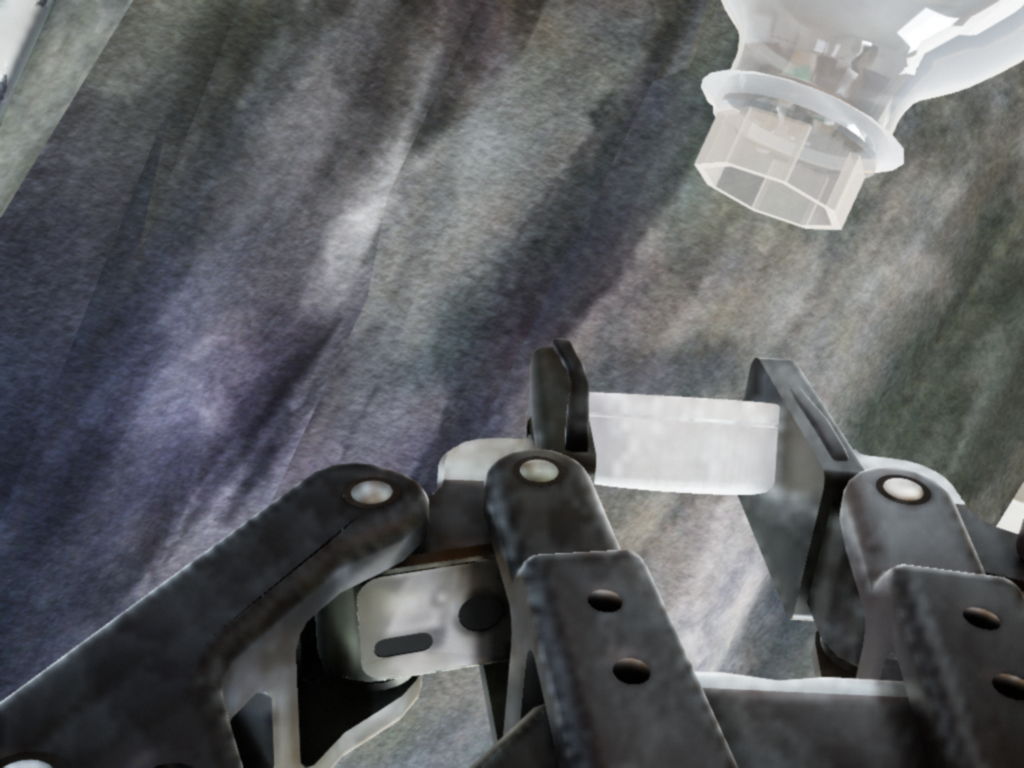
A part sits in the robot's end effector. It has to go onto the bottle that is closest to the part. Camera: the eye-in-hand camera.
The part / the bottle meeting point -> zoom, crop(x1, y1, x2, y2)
crop(410, 0, 920, 510)
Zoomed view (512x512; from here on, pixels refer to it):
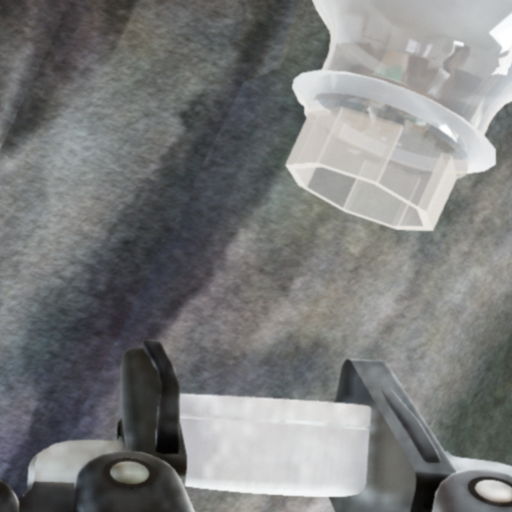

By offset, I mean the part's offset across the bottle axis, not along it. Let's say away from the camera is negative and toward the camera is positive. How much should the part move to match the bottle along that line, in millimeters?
-8 mm

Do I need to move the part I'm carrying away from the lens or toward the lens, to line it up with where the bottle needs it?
I need to move it away from the lens.

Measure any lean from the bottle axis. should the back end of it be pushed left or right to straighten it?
left

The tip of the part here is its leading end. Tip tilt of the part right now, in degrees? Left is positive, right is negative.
+21°
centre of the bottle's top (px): (359, 198)
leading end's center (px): (265, 400)
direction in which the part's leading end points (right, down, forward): [0.06, -1.00, 0.02]
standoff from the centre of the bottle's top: 33 mm
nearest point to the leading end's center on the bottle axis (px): (266, 403)
